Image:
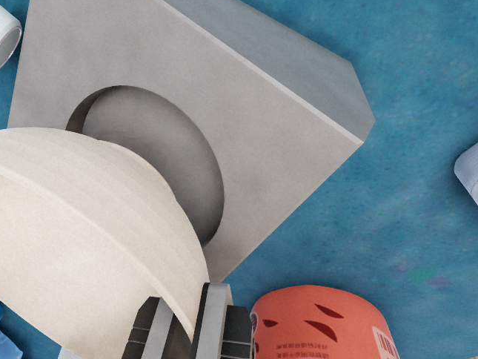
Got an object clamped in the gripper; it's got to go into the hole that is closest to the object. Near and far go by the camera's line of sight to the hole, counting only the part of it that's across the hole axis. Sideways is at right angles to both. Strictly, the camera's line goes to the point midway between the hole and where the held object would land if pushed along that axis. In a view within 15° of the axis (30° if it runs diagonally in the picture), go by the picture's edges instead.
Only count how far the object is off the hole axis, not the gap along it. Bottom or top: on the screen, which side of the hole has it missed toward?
bottom
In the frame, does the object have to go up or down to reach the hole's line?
It has to go up in the frame.
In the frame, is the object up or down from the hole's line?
It's down from the line in the frame.
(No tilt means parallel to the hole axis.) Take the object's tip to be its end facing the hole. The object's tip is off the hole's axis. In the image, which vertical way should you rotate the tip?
Down
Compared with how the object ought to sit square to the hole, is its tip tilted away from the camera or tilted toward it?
Toward it
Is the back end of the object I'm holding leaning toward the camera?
No.
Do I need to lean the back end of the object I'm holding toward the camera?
Yes.
